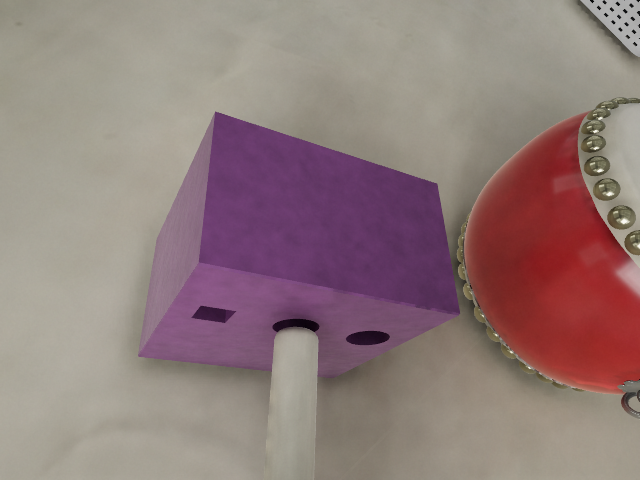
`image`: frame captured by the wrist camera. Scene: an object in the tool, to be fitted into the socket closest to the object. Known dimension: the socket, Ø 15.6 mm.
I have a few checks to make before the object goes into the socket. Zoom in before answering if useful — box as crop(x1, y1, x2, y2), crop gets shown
crop(210, 230, 460, 480)
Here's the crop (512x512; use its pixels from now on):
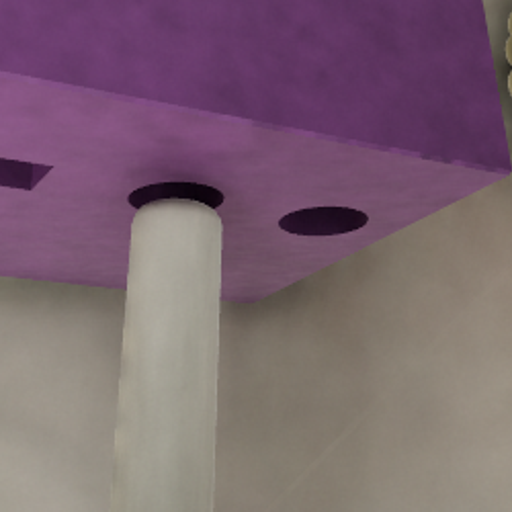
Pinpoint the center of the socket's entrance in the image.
[176, 199]
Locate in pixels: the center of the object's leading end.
[178, 209]
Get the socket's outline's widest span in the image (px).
96 px
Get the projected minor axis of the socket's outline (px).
33 px
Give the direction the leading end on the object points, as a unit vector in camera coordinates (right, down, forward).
[0.03, -0.86, 0.51]
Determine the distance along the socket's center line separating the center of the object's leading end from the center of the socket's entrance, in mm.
4.3 mm
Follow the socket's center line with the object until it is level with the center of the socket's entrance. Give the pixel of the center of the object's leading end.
[177, 182]
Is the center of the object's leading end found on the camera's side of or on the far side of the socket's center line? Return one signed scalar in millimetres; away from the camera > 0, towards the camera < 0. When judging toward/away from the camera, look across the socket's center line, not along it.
-7.6
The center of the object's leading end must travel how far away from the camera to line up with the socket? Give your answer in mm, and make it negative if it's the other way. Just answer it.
7.6
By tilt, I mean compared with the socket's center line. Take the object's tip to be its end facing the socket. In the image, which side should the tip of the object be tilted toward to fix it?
Left
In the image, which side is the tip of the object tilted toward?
Right
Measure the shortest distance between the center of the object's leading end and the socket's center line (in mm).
7.6 mm
